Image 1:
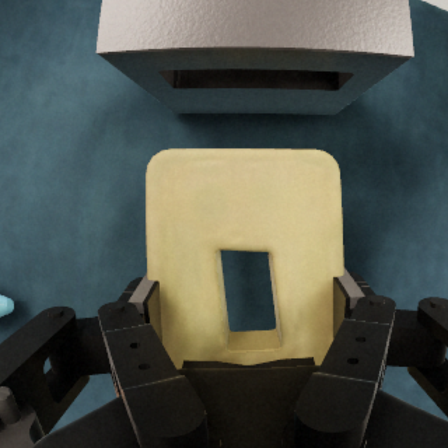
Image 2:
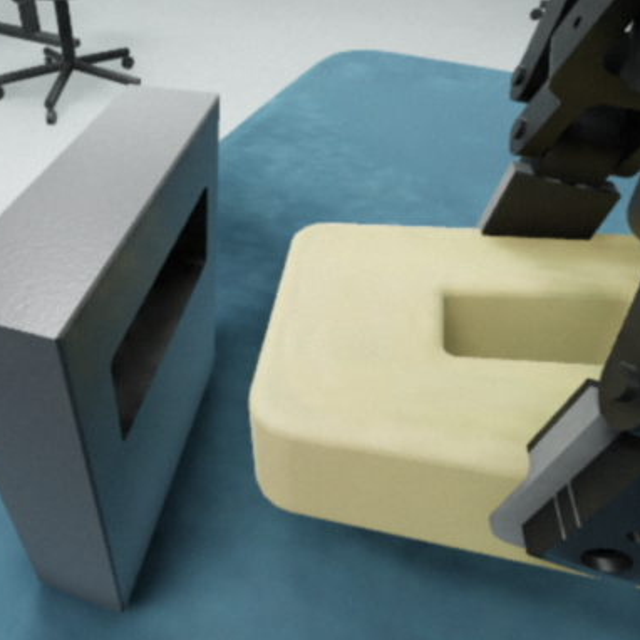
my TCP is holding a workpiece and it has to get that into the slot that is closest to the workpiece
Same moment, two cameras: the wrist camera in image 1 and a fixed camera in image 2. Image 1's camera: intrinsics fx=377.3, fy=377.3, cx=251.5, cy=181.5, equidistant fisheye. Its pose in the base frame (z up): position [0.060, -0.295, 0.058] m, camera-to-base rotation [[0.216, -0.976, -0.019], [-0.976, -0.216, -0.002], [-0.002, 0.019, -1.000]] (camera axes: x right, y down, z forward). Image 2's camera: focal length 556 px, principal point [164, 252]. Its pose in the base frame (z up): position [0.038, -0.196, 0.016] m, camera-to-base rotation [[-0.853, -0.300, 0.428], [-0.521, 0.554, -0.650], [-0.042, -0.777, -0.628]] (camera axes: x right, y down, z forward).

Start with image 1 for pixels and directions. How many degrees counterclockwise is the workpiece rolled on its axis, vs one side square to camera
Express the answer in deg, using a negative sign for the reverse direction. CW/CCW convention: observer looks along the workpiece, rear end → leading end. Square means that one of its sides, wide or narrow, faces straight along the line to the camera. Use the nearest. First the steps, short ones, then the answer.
Across its leading end, its midline runs from [165, 154] to [321, 155]
Square to the camera, that would run from [165, 154] to [321, 155]
So it's rolled about 0°
=> 0
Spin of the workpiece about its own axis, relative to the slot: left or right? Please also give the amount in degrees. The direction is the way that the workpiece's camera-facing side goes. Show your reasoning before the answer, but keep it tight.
Across its leading end, its midline runs from [165, 154] to [321, 155]
Matched to the slot, that would run from [165, 155] to [321, 155]
So it's rolled about 1° right
=> Right, 1°
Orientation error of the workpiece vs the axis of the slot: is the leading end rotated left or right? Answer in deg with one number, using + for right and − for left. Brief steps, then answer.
Leading end at [243, 154]
50 mm back along its center line: [242, 281]
If it were straight, that would be at [242, 278]
The difference has a component of 1.0 px right
At about 2.5 px/mm, that's 1.0 / 2.5 = 0.4 mm
Its rear end leans asin(0.4 / 50) = 0° that way
=> 0
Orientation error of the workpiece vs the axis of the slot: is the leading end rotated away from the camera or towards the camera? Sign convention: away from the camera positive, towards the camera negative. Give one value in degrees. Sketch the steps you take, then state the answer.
If it were straight, the workpiece would be seen about 87° from end-on
It's seen about 80° from end-on
Its rear end leans 87 - 80 = 7° towards the camera, so its leading end points away from the camera
=> 7
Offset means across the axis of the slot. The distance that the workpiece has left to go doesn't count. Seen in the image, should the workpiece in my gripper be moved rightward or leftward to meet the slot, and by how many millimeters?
Rightward, 4.8 mm
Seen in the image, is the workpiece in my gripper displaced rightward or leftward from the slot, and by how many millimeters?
Leftward, 4.8 mm
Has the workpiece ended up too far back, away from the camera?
Yes
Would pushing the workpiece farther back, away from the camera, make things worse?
Yes
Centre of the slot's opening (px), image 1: [256, 79]
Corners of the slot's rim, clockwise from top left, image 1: [157, 70], [355, 72], [337, 90], [174, 89]
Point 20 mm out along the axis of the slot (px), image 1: [255, 129]
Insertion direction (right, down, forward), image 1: [0.01, -1.00, -0.02]
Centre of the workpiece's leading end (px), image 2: [275, 344]
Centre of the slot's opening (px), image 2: [169, 300]
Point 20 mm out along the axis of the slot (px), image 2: [241, 315]
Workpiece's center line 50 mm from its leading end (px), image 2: [501, 374]
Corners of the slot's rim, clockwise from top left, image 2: [207, 183], [206, 261], [122, 445], [109, 362]
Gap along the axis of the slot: 30.0 mm
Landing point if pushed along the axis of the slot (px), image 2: [164, 318]
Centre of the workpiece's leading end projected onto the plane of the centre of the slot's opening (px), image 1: [244, 81]
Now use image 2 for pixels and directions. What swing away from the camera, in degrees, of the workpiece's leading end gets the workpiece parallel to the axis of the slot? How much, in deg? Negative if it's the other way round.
-5
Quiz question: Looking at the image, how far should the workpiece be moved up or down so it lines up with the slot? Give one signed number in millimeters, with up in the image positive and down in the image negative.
+5.3 mm
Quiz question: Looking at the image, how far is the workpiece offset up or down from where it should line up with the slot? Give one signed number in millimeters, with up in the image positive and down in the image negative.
-5.3 mm
